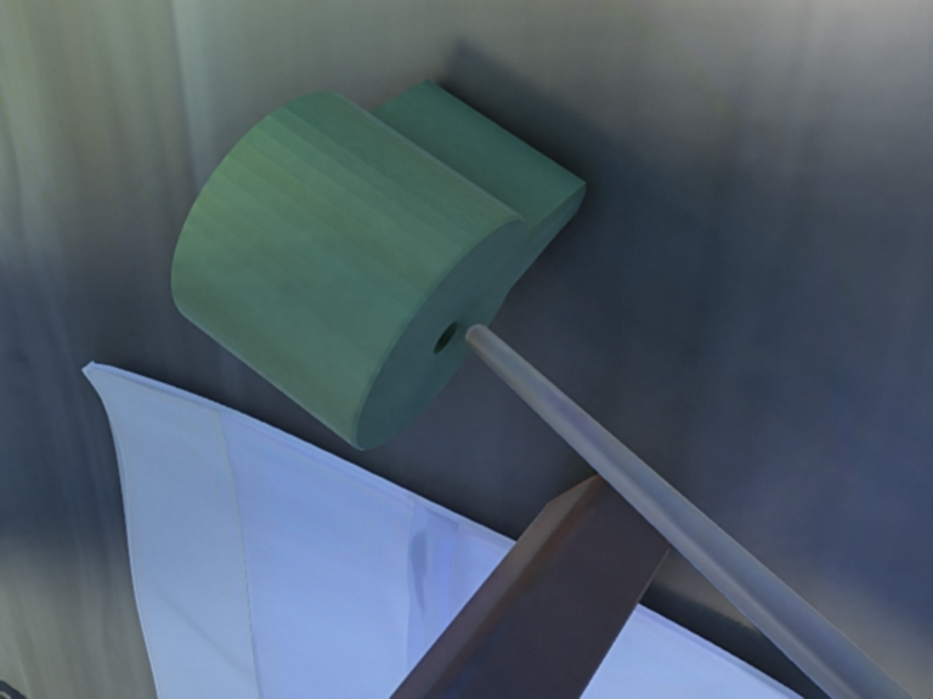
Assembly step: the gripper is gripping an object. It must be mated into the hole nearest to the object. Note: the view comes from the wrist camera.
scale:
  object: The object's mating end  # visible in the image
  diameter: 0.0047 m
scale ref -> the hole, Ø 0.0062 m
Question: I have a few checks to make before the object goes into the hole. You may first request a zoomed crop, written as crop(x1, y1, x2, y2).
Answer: crop(410, 260, 630, 480)
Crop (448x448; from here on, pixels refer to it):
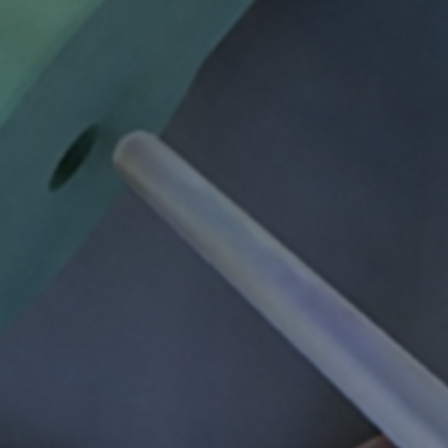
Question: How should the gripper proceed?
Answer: Tilt the object's back end 6 degrees up in the image and 8 degrees away from the camera, pivoting on its leading end. Move the object 3 mm down in the image and 3 mm towards the camera. Then push it straight in.
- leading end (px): (122,142)
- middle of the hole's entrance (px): (74,157)
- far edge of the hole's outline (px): (82,162)
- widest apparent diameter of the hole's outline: 83 px
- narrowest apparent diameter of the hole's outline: 20 px
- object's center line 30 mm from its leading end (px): (415,409)
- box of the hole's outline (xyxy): [48, 123, 99, 191]
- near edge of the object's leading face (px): (115,135)
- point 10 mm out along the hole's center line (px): (181,234)
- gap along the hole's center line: 2 mm
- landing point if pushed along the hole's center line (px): (104,129)
